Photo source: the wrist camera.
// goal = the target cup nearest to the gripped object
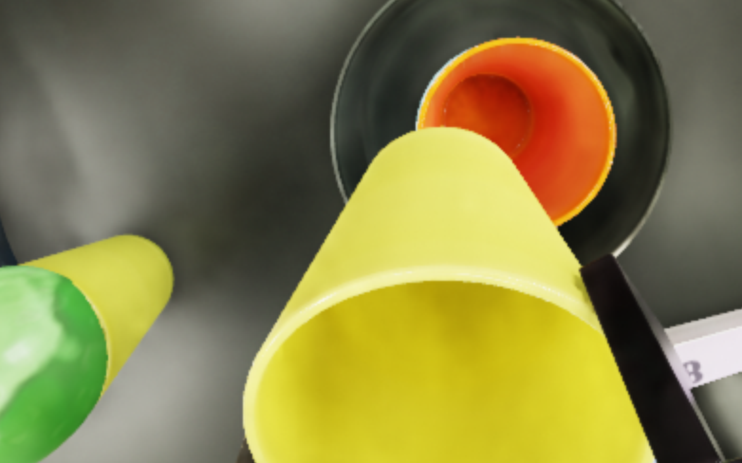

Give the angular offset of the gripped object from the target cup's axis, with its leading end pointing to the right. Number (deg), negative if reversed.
2

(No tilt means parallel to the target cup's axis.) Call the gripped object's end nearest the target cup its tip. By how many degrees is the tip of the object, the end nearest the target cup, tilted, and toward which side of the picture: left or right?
2° to the right

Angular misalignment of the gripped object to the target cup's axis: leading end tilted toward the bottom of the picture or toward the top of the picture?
up

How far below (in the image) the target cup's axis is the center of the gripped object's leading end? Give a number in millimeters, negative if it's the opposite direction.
17.9

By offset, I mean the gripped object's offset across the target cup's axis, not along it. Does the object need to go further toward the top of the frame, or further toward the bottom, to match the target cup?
Further toward the top

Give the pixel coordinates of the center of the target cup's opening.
[516, 137]

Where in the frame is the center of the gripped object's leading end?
[441, 197]

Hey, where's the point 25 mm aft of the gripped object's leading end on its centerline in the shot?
[442, 242]

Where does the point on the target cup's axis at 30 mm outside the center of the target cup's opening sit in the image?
[535, 149]

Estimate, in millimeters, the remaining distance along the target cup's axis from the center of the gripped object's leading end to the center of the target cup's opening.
Unclear from nearly end-on: probably 6 to 27 mm. A look from the side would settle it.

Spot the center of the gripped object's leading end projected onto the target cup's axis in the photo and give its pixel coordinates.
[530, 145]

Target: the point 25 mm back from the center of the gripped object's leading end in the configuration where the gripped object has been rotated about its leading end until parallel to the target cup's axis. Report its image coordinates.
[446, 218]

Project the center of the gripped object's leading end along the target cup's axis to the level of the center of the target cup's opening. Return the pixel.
[438, 183]

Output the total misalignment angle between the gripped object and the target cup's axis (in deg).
18
